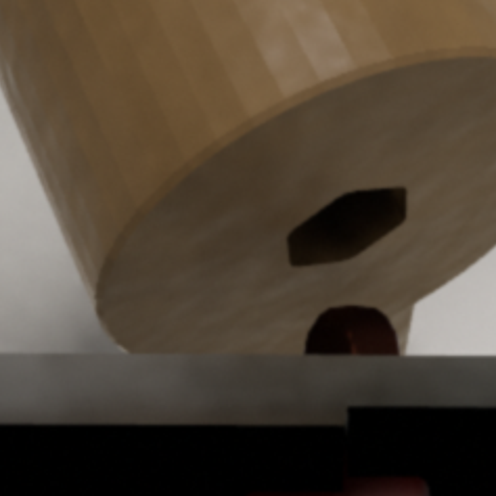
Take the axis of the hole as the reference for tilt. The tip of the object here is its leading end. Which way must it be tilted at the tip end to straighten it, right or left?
left
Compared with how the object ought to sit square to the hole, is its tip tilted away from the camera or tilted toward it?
Toward it
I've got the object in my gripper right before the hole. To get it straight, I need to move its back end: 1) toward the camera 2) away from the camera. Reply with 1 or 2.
1
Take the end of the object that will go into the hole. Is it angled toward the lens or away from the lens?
Toward the lens
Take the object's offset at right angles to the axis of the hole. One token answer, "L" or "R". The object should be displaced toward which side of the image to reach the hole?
R
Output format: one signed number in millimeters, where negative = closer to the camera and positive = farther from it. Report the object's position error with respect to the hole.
3
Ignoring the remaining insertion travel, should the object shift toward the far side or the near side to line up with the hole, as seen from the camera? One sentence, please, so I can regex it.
It should shift toward the near side.
